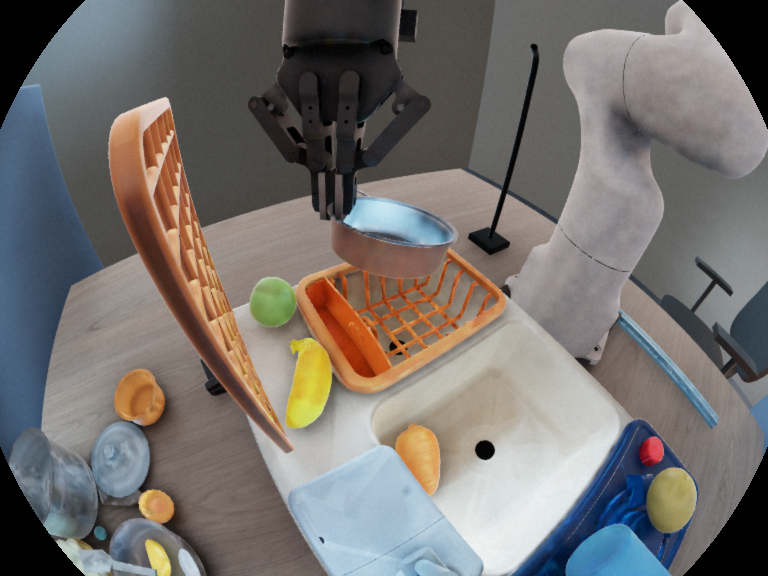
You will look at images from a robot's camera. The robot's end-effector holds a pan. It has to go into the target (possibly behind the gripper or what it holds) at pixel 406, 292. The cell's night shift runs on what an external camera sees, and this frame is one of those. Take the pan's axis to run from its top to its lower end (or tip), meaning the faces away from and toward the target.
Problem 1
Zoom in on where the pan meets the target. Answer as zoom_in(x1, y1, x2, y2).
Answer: zoom_in(180, 20, 590, 430)
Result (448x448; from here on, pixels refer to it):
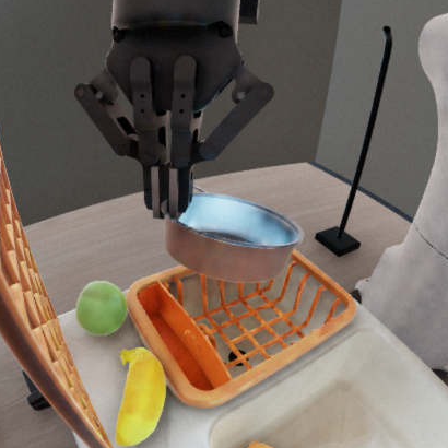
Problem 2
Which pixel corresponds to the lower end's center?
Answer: [224, 252]
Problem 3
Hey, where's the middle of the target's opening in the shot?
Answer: [247, 298]
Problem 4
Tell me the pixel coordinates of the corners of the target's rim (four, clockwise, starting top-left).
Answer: [131, 289], [275, 238], [357, 306], [199, 397]
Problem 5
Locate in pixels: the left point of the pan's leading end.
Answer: [166, 239]
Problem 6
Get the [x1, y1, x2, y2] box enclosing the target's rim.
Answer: [131, 238, 357, 397]
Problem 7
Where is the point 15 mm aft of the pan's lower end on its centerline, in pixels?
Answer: [229, 233]
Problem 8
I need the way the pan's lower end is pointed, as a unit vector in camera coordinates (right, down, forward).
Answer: [-0.20, 0.83, 0.52]
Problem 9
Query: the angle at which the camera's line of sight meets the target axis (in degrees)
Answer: 46.0 deg
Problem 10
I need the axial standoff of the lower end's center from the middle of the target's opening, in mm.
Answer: 29.2 mm
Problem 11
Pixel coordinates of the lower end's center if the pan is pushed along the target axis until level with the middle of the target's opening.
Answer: [222, 283]
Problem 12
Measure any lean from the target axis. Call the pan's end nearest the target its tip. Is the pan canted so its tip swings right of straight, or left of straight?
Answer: Left
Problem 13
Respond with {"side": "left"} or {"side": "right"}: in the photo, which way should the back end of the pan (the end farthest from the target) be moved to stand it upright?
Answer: {"side": "left"}
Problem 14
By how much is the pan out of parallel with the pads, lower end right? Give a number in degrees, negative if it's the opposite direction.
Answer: -6.9
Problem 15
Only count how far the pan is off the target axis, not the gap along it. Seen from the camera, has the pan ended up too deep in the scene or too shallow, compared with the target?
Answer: Too deep
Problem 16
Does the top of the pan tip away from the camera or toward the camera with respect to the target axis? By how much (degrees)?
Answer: Away, 12.4 deg
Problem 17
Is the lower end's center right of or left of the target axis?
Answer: Left
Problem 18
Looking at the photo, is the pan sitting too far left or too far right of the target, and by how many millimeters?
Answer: Too far left, 20.4 mm
